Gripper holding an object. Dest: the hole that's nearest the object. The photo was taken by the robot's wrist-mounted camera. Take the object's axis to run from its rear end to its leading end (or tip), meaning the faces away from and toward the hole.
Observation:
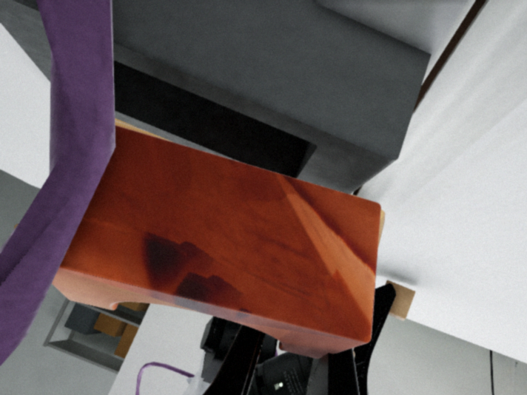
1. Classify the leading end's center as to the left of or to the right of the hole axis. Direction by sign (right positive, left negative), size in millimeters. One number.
17.1

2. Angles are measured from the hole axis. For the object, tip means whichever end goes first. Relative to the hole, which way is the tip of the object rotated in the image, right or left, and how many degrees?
Left, 4 degrees

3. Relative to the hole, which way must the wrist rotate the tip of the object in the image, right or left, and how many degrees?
Right, 4 degrees

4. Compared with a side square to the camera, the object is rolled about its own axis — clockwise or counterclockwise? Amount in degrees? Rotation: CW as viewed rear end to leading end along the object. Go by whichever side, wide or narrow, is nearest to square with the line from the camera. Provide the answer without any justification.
0 degrees

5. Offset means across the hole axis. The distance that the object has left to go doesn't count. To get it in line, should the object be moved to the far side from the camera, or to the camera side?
To the far side from the camera, 5.8 mm.

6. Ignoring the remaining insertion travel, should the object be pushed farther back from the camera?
Yes.

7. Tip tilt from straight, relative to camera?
16° away from the camera.

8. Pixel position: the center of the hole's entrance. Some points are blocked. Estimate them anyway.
[190, 120]

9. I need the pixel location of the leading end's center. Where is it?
[236, 196]

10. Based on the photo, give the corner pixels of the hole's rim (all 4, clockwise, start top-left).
[43, 30], [318, 145], [293, 183], [93, 101]

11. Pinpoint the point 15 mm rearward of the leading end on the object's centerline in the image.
[220, 254]

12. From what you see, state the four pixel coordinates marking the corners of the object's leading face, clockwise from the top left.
[95, 117], [383, 202], [334, 250], [117, 191]

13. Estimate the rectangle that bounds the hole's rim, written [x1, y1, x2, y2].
[43, 30, 318, 183]

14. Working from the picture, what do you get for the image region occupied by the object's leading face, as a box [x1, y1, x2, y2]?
[95, 117, 383, 250]

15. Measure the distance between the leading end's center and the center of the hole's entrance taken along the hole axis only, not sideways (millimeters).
14.2

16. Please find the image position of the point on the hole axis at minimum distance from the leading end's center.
[166, 171]

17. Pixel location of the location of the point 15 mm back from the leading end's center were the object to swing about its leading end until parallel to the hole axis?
[211, 256]

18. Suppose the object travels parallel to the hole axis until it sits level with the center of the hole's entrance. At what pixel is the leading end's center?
[258, 143]

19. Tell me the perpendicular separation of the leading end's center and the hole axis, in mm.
18.0

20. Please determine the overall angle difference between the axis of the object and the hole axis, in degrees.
17
